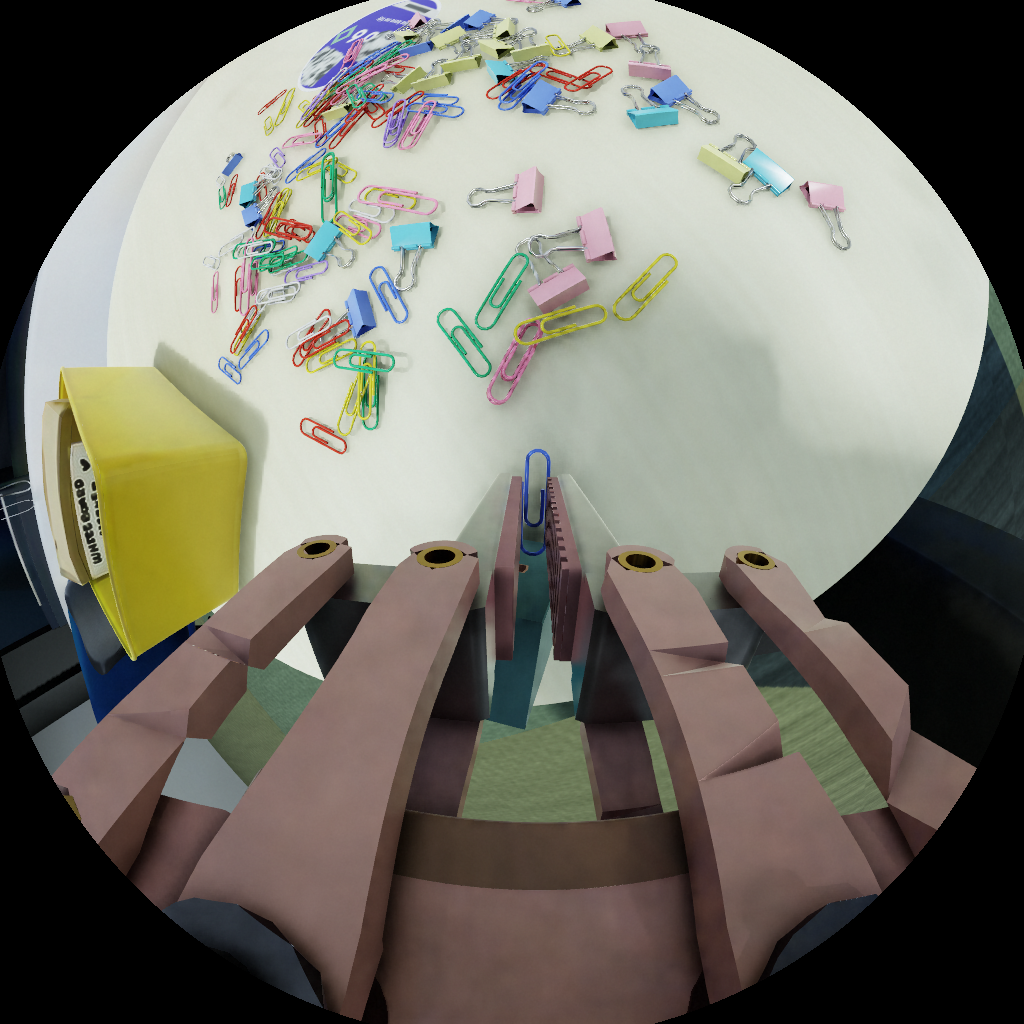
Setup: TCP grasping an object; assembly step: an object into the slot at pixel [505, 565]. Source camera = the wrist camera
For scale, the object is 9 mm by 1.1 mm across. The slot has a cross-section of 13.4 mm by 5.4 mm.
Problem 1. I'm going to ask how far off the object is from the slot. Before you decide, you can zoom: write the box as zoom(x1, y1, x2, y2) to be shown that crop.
zoom(440, 410, 620, 590)
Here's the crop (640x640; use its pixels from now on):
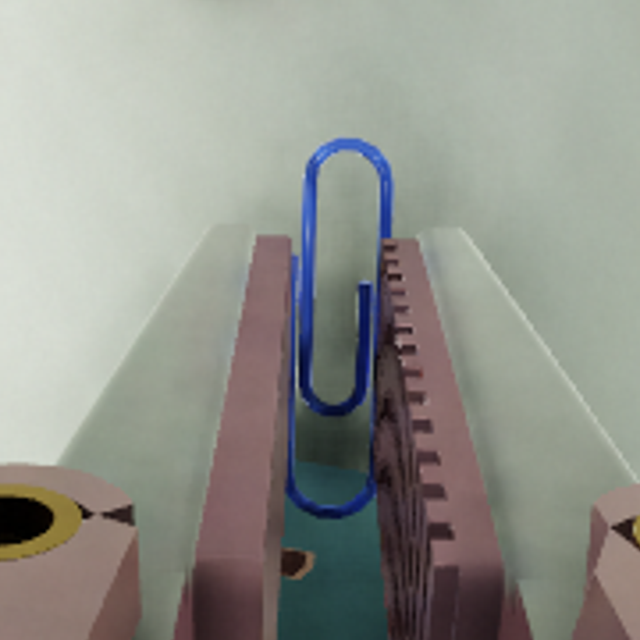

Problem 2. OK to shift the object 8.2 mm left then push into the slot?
Not yet. Tilt the object's back end 4° right, pivoting on its leading end. Turn it 10° clockwise, as seen from its back end. Then make that move, and push it straight in.

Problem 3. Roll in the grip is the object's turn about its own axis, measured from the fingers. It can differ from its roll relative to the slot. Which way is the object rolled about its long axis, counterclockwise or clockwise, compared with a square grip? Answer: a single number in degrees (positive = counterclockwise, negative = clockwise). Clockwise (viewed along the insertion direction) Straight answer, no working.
-3
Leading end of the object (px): (329,518)
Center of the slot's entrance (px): (232,551)
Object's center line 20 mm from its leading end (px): (335,298)
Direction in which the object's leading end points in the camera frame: [-0.01, 0.96, 0.28]
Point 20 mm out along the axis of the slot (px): (252,336)

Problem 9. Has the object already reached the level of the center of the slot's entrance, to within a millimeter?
No
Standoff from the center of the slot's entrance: 4.1 mm
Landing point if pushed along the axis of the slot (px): (323,560)
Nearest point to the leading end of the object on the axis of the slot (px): (236,509)
